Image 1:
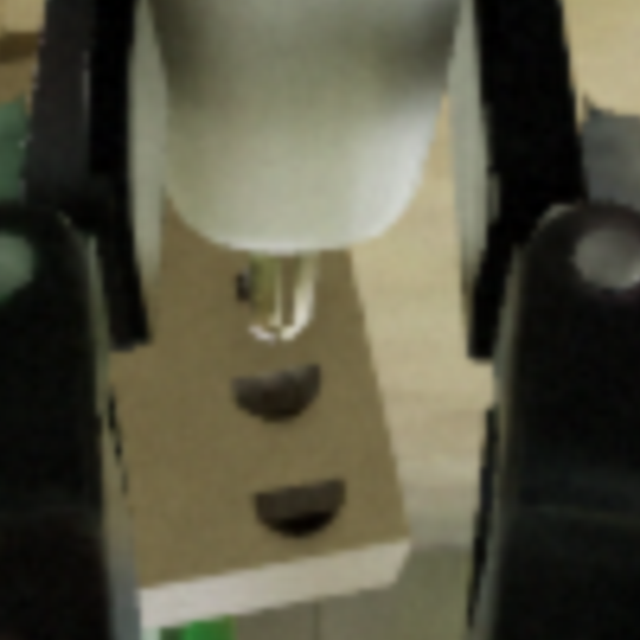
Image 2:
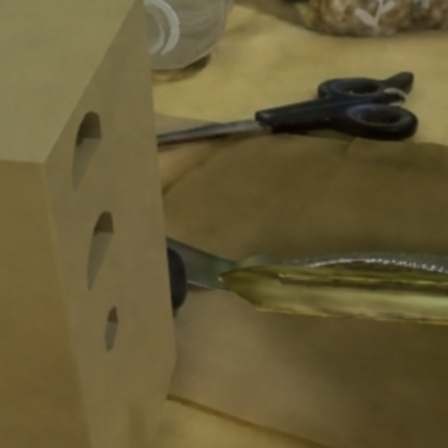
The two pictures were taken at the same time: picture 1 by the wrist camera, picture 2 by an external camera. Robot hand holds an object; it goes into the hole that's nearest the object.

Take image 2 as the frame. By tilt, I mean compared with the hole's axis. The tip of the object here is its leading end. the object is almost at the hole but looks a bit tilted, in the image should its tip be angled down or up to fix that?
its tip should be angled up.

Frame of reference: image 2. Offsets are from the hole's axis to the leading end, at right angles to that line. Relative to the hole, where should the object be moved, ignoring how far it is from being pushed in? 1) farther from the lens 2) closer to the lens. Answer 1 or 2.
2

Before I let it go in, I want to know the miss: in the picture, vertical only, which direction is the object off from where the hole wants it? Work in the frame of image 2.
Down
